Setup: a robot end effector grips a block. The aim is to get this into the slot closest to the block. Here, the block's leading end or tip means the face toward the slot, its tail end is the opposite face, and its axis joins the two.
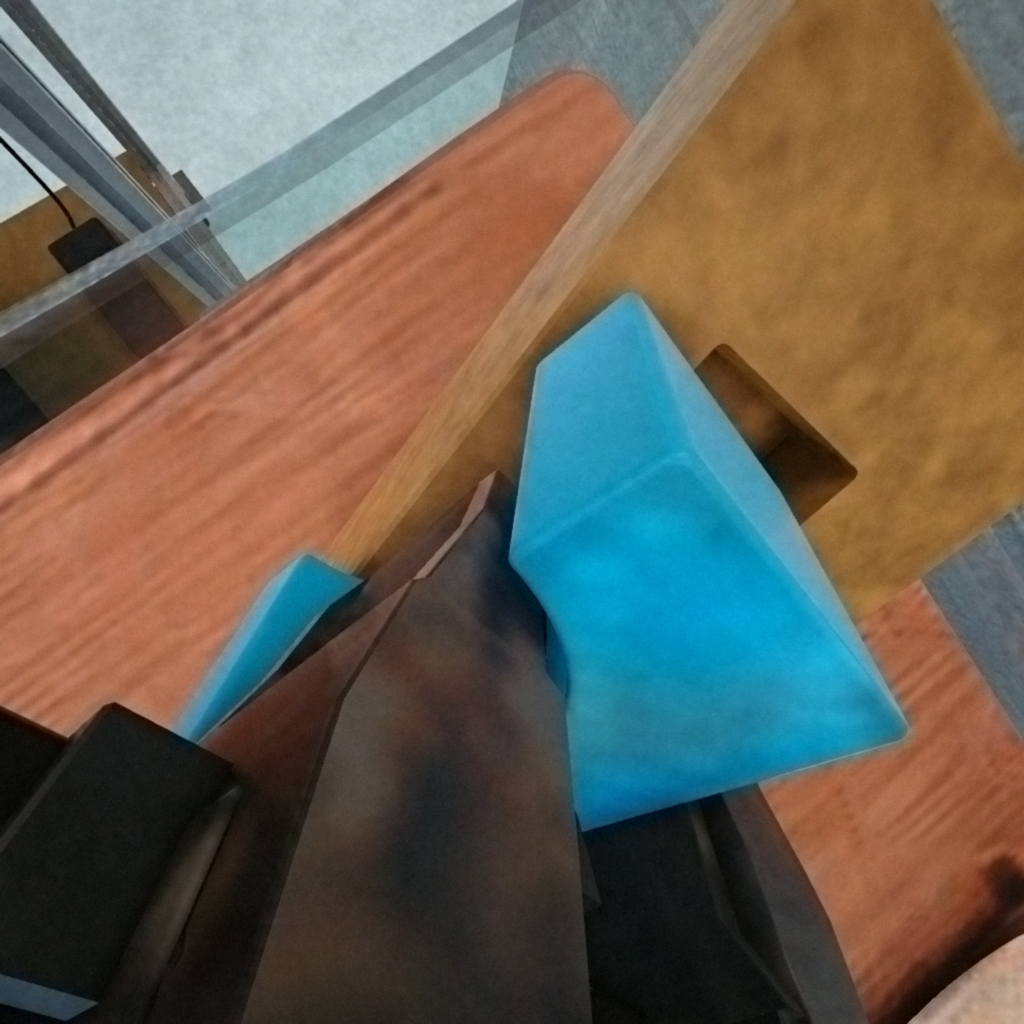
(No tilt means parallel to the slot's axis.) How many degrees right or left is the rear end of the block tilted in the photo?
11° left.

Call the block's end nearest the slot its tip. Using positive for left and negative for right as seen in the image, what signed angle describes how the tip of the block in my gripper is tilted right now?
-11°

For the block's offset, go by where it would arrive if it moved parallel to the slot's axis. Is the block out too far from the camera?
No

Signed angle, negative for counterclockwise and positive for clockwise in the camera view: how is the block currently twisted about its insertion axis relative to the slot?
10°

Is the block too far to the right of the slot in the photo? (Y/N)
N

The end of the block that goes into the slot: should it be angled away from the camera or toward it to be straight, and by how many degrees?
Away from the camera, 2°

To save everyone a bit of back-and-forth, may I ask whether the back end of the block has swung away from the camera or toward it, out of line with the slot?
Away
